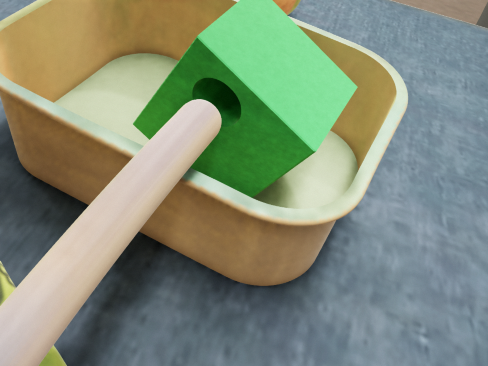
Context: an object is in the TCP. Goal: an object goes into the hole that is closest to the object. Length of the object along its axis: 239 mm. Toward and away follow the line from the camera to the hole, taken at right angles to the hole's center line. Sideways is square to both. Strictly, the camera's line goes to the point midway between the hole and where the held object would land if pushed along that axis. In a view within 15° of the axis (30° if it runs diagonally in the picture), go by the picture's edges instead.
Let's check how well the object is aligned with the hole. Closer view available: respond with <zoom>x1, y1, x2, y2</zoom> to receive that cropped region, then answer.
<zoom>80, 40, 280, 240</zoom>
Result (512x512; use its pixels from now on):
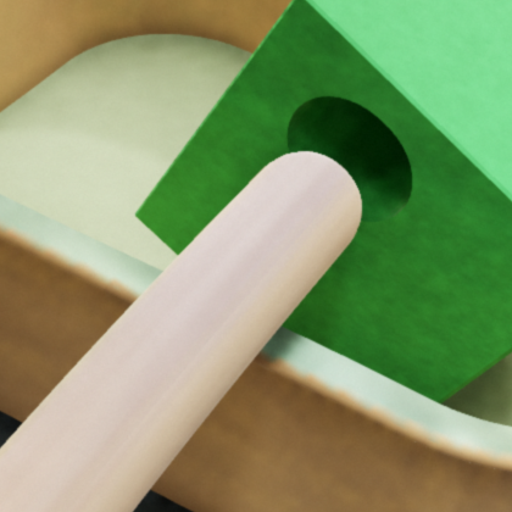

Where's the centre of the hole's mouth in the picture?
(348, 160)

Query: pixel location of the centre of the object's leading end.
(322, 187)

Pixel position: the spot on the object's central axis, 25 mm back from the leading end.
(235, 292)

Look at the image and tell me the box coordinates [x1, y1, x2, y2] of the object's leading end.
[280, 146, 365, 227]

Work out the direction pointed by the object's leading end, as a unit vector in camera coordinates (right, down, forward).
[0.39, -0.61, 0.69]

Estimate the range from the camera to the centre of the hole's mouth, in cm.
19.8 cm

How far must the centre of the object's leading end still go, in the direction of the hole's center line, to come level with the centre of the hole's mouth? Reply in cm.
1.16 cm

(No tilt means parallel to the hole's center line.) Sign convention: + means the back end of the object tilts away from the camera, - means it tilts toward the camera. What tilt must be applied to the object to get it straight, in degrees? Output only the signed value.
+4

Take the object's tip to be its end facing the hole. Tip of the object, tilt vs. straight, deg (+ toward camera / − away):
-4°

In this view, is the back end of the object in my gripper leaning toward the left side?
No

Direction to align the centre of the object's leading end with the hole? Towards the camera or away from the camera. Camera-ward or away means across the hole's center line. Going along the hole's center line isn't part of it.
Away

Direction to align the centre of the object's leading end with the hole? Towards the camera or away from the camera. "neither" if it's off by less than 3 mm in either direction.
Away
